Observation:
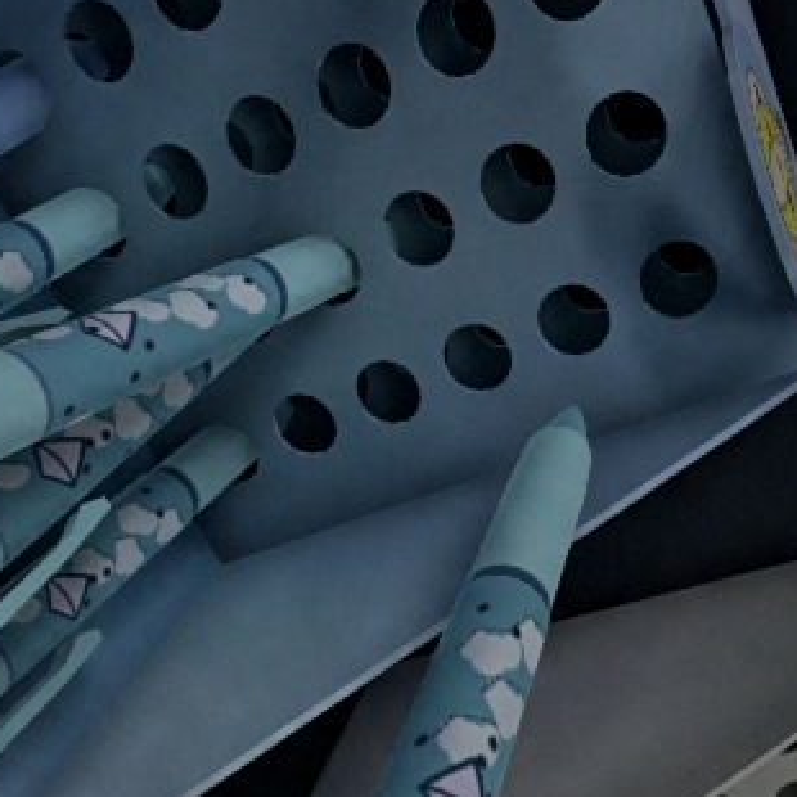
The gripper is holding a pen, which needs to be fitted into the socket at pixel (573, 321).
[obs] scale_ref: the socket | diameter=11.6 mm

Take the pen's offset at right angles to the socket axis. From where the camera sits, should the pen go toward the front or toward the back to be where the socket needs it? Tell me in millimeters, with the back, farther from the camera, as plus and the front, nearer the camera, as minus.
-5.6 mm
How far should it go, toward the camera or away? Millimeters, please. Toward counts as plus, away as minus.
+5.6 mm
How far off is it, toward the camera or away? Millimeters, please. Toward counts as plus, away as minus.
-5.6 mm
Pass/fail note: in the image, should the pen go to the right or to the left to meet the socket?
To the left
